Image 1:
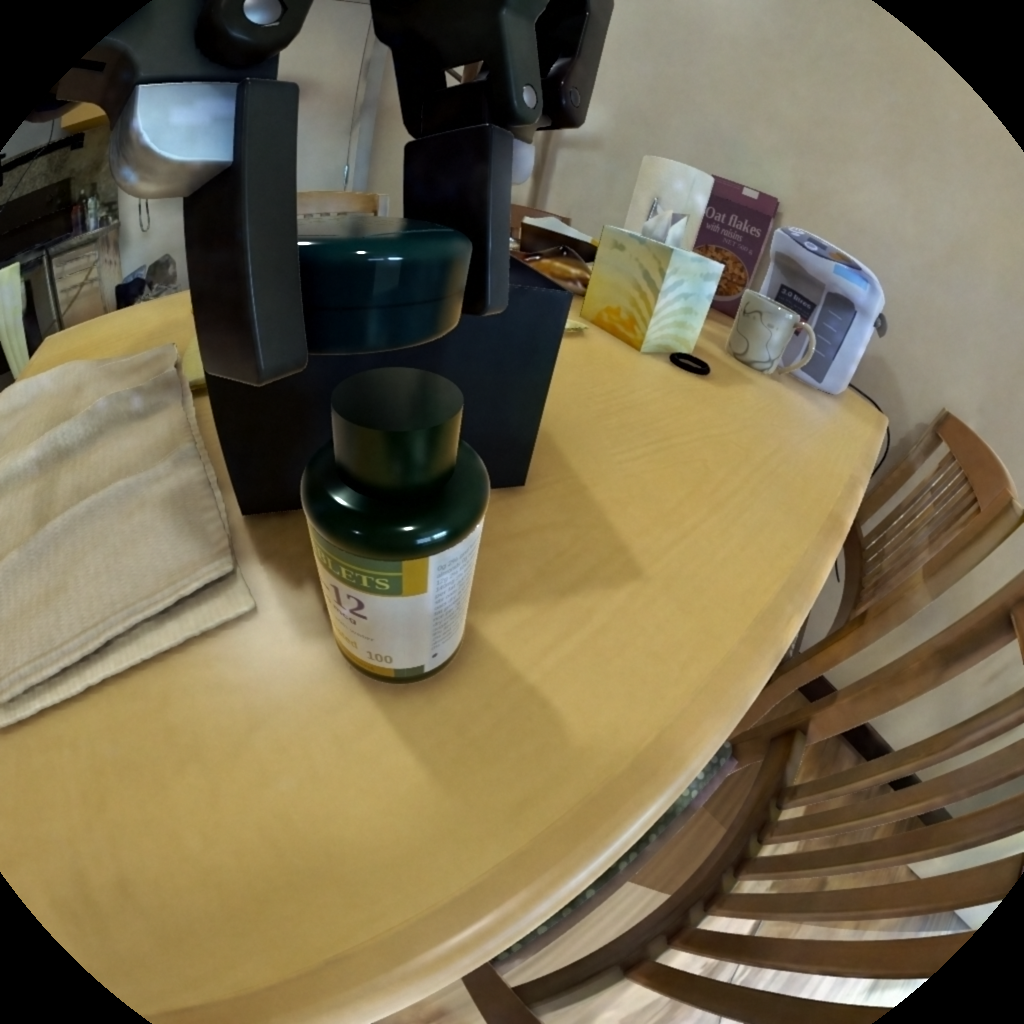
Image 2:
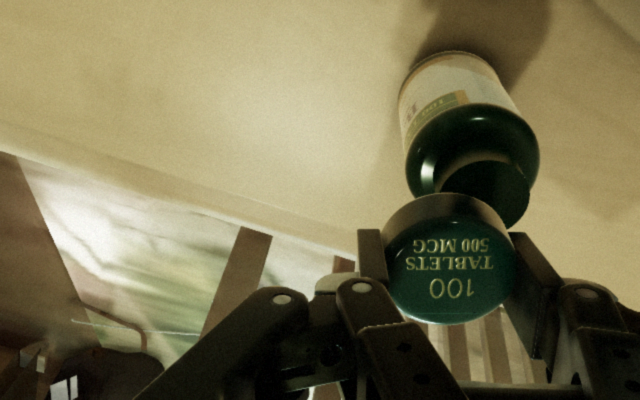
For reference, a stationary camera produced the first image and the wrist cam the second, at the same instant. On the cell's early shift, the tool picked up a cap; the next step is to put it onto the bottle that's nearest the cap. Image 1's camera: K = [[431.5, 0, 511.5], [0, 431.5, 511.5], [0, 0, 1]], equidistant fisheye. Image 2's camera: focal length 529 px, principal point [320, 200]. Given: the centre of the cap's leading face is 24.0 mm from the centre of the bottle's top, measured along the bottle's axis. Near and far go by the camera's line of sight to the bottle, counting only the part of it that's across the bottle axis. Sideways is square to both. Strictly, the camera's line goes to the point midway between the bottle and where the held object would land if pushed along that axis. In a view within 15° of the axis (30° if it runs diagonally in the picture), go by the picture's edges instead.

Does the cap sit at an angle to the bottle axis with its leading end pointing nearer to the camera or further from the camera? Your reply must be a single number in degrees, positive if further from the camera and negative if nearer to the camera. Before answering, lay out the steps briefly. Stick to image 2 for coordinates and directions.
Leading end at [441, 246]
10 mm back along its center line: [445, 266]
If it were straight, that would be at [445, 265]
The difference has a component of 0.3 px further from the camera
At about 2.72 px/mm, that's 0.3 / 2.72 = 0.1 mm
Its rear end leans asin(0.1 / 10) = 1° that way, so its leading end points nearer to the camera
=> -1
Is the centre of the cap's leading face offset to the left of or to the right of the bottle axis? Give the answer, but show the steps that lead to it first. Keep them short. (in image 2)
Leading end at [441, 246], bottle at [483, 200]
Gap along the axis ≈ 24.0 mm
Pushed straight on, it lands at [434, 205]
Its miss has a component of 49.1 px to the left
Scale that way ≈ 2.97 px/mm
Offset = 49.1 / 2.97 = 16.5 mm
=> left
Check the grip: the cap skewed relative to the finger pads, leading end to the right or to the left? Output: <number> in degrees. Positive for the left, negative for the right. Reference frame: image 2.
-2
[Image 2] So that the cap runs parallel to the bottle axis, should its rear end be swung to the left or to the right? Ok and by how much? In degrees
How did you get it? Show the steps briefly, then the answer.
Leading end at [441, 246]
10 mm back along its center line: [445, 266]
If it were straight, that would be at [445, 265]
The difference has a component of 0.1 px to the right
At about 3.46 px/mm, that's 0.1 / 3.46 = 0.0 mm
Its rear end leans asin(0.0 / 10) = 0° that way
=> 0°
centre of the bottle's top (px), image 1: [397, 394]
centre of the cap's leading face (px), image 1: [348, 312]
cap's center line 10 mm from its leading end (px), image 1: [350, 257]
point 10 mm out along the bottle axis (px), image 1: [399, 355]
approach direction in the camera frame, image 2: [0.09, -0.51, 0.86]
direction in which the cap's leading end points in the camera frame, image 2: [0.08, -0.52, 0.85]
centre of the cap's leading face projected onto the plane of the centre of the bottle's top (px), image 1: [349, 426]
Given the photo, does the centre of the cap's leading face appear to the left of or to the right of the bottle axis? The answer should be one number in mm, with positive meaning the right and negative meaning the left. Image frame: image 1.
-10.3
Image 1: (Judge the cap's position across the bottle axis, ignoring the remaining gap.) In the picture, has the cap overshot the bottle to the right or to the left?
It has overshot to the left.
